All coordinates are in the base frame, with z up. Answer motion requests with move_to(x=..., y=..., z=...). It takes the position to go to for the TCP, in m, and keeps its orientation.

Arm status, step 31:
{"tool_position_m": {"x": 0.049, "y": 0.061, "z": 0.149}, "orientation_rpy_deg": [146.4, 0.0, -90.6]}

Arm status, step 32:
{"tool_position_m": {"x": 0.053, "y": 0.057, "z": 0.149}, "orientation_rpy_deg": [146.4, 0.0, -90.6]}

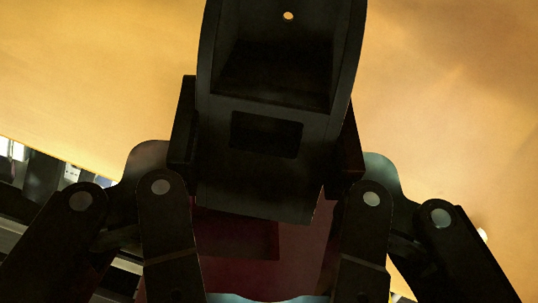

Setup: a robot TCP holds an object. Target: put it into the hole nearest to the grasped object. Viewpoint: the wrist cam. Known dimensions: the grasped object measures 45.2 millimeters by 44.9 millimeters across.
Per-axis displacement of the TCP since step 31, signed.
{"x": 0.004, "y": -0.004, "z": 0.000}

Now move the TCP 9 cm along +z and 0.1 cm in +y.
move_to(x=0.053, y=0.058, z=0.239)
